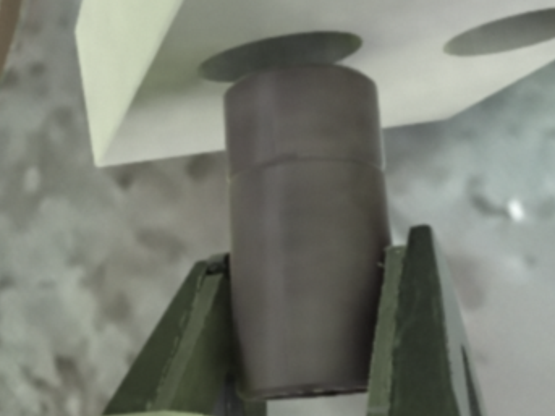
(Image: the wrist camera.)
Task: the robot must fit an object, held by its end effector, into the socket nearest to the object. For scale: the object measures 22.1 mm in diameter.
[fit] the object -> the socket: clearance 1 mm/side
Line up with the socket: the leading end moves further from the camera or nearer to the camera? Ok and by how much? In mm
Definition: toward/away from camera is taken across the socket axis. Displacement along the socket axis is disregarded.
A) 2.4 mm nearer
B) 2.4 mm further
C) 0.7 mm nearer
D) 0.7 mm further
A

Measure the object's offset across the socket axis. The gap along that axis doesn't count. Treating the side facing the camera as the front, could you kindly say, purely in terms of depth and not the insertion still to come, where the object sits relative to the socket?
Behind it

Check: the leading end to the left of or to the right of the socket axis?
Right

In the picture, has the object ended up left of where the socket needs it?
No

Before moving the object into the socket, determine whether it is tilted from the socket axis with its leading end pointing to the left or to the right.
Right

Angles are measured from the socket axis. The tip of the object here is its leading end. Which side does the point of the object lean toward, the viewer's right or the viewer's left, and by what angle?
The viewer's right, 7°

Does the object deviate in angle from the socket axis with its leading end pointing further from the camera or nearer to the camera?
Further

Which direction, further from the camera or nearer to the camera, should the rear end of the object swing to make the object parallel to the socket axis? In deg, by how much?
Further, 8°
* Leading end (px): (300, 88)
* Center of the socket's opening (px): (280, 58)
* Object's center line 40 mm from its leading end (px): (320, 375)
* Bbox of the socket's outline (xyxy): [195, 31, 363, 82]
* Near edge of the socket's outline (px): (275, 36)
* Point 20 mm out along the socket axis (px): (306, 196)
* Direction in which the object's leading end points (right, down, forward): [-0.08, -0.94, 0.33]
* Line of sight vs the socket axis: 76°
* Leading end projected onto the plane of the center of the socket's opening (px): (294, 59)
